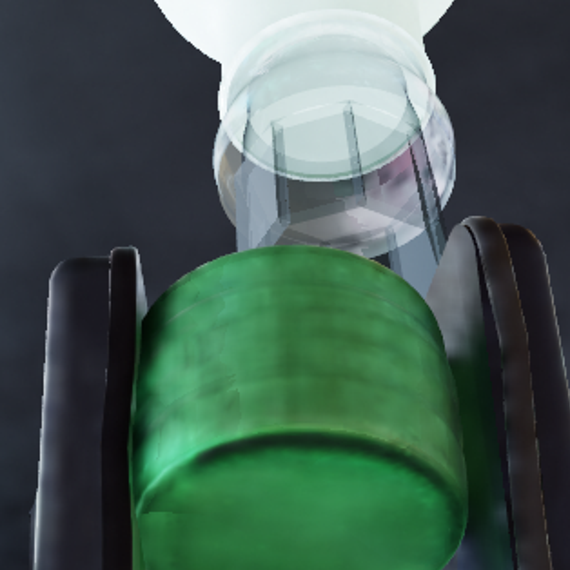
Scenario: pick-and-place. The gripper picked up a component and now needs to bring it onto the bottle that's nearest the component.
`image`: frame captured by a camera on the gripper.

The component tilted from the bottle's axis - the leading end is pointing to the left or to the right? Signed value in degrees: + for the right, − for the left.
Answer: 0.0

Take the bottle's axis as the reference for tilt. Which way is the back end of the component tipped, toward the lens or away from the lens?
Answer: Toward the lens

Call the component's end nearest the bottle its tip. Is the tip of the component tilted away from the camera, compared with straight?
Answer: Yes

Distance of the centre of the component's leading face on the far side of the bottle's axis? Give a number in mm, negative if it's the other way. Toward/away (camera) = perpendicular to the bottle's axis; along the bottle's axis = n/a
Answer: -9
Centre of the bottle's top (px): (347, 277)
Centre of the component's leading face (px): (285, 353)
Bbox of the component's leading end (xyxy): [131, 237, 440, 451]
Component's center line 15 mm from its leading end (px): (295, 506)
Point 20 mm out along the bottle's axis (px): (369, 447)
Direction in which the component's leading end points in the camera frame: [0.00, -0.66, 0.75]
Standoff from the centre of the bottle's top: 17 mm
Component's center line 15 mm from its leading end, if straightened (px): (296, 512)
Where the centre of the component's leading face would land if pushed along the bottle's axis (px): (275, 212)
